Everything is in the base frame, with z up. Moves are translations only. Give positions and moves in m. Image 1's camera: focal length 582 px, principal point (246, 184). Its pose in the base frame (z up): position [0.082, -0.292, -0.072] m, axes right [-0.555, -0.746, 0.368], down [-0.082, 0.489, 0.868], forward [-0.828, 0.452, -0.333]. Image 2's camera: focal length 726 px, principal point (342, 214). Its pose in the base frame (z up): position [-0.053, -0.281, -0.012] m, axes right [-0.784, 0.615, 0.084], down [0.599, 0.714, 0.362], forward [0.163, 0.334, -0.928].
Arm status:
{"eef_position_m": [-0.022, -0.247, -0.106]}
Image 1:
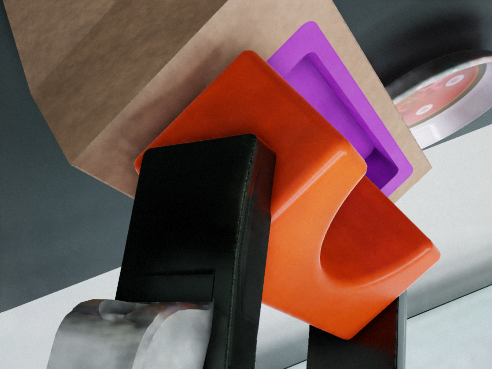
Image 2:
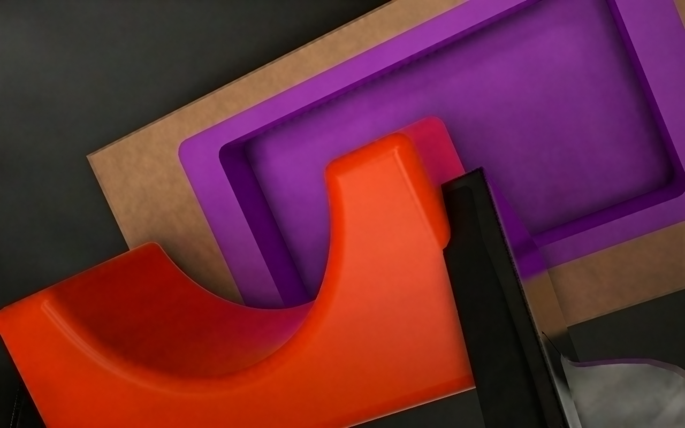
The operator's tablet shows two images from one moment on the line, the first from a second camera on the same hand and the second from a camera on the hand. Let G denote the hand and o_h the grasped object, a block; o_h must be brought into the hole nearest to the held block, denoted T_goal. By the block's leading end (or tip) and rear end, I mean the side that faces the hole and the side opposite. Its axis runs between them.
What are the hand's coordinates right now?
[-0.022, -0.247, -0.106]
